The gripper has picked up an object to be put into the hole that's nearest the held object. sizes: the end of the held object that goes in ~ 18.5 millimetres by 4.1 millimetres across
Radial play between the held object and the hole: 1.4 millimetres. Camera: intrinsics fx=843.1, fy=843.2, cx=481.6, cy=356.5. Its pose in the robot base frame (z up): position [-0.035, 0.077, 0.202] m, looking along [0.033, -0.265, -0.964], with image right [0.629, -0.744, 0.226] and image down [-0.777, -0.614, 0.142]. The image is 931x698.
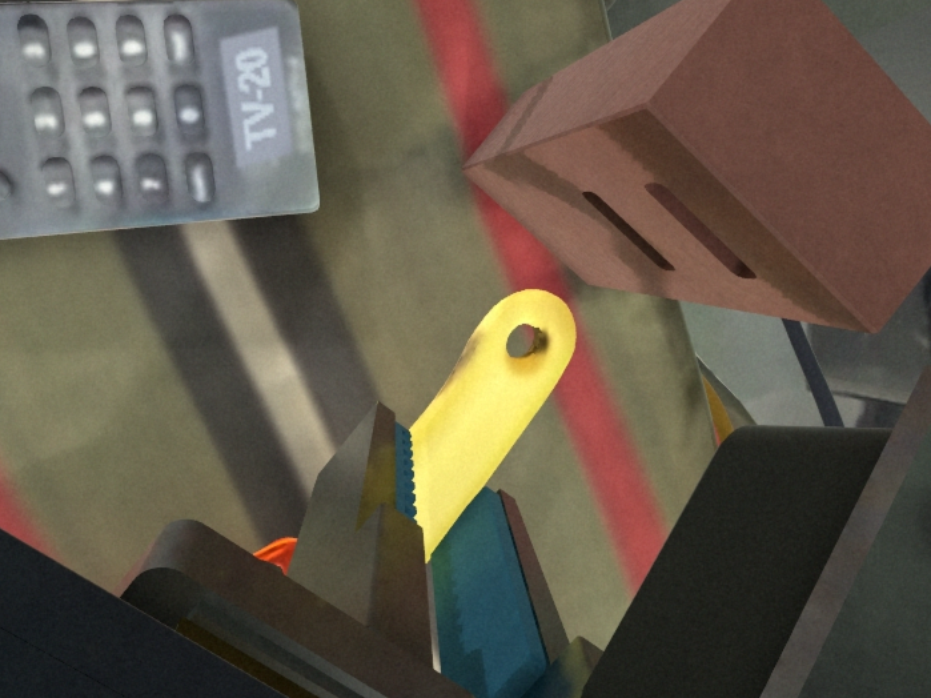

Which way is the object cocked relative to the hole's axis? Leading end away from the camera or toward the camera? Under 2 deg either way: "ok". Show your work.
If it were straight, the object would be seen about 82° from end-on
It's seen about 82° from end-on
Its back end leans 82 - 82 = 0°
So: ok
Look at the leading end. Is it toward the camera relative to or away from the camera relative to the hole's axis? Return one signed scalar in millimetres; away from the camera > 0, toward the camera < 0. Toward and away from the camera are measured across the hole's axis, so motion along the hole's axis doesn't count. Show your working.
Leading end at (558, 298), hole at (628, 231)
Gap along the axis ≈ 17.1 mm
Pushed straight in, it lands at (620, 222)
Its miss has a component of 2.3 px toward the camera
Scale that way ≈ 1.48 px/mm
Offset = 2.3 / 1.48 = 1.6 mm
So: -1.6
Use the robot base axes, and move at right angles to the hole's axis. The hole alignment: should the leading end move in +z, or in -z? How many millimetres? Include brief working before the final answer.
Move right ≈ 2.2 mm, along [0.00, -0.95, 0.30]
Move away from the camera ≈ 1.6 mm, along [0.00, -0.30, -0.95]
z: 2.2 × 0.3 + 1.6 × -0.95 = -0.9 mm
So: -z, 0.9 mm
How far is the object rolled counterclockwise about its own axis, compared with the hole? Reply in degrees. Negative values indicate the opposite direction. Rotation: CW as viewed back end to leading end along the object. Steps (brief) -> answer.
Across its leading end, its midline runs from (540, 283) to (576, 312)
Matched to the hole, that would run from (537, 282) to (579, 313)
So it's rolled about 16° clockwise
So: -16
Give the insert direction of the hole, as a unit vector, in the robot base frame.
[1.00, 0.00, 0.00]
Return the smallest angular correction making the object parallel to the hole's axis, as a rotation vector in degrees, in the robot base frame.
[0, -1, -4]
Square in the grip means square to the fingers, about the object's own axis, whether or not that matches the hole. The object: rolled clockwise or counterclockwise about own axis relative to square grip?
Clockwise
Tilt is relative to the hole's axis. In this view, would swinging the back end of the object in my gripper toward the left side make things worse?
No
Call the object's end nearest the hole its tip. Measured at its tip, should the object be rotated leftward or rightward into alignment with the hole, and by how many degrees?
Rightward, 4°
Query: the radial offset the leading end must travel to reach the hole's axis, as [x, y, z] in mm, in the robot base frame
[0.0, -2.6, -0.8]
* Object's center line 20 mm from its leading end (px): (492, 392)
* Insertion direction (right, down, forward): [0.63, -0.78, 0.03]
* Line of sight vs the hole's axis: 75 deg
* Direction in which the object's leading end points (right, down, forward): [0.57, -0.82, 0.03]
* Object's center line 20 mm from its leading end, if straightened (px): (486, 388)
